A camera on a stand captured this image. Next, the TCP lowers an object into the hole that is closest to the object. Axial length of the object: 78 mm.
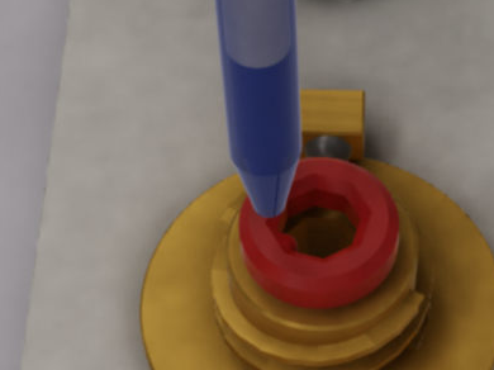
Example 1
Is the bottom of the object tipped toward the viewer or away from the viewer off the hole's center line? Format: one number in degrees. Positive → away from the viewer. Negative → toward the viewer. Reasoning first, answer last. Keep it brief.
If it were straight, the object would be seen about 33° from end-on
It's seen about 35° from end-on
Its top leans 35 - 33 = 2° away from the viewer, so its bottom points toward the viewer
=> -2
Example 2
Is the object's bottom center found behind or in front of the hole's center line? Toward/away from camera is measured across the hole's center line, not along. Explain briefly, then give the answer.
Bottom at (269, 205), hole at (318, 217)
Gap along the axis ≈ 3.8 mm
Pushed straight in, it lands at (270, 224)
Its miss has a component of 4.9 px toward the viewer
Scale that way ≈ 7.55 px/mm
Offset = 4.9 / 7.55 = 0.6 mm
=> in front
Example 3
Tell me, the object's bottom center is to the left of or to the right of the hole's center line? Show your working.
Bottom at (269, 205), hole at (318, 217)
Gap along the axis ≈ 3.8 mm
Pushed straight in, it lands at (270, 224)
Its miss has a component of 48.4 px to the left
Scale that way ≈ 8.98 px/mm
Offset = 48.4 / 8.98 = 5.4 mm
=> left
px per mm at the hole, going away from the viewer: 7.5
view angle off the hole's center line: 33°
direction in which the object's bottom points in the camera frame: [0.00, 0.56, 0.83]
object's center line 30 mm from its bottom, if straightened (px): (258, 34)
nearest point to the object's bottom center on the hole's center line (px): (318, 198)
